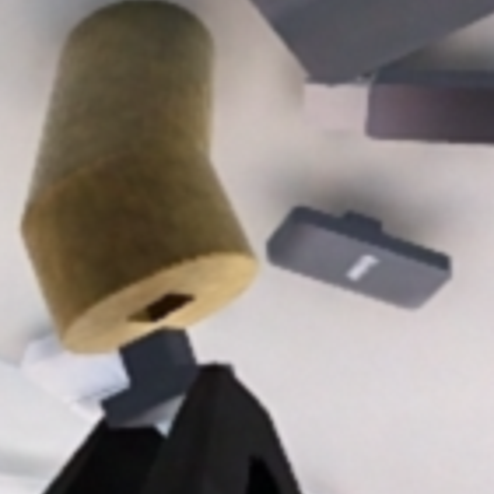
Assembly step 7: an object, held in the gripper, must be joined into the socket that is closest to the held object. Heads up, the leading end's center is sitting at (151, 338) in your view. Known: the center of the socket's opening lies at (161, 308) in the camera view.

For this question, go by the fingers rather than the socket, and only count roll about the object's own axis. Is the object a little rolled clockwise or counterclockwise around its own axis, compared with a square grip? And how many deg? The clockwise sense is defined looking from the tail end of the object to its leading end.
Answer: Hard to tell from this view: somewhere between 20° clockwise and 10° counterclockwise. I'd look again from closer, or from another side.
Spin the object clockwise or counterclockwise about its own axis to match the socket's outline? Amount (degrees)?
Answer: Hard to tell from this view: probably between 26° clockwise and 4° counterclockwise. I'd look again from closer, or from another side.
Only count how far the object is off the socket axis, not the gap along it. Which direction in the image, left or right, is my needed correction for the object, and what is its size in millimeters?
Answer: Right, 3.3 mm
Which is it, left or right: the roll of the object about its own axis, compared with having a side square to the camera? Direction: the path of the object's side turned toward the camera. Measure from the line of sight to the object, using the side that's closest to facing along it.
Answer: Left
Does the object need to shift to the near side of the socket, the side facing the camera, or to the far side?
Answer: far
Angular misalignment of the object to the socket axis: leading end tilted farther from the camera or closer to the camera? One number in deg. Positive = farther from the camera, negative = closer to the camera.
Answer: -3
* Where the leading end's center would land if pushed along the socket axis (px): (139, 308)
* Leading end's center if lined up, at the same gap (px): (173, 337)
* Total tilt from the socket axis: 5°
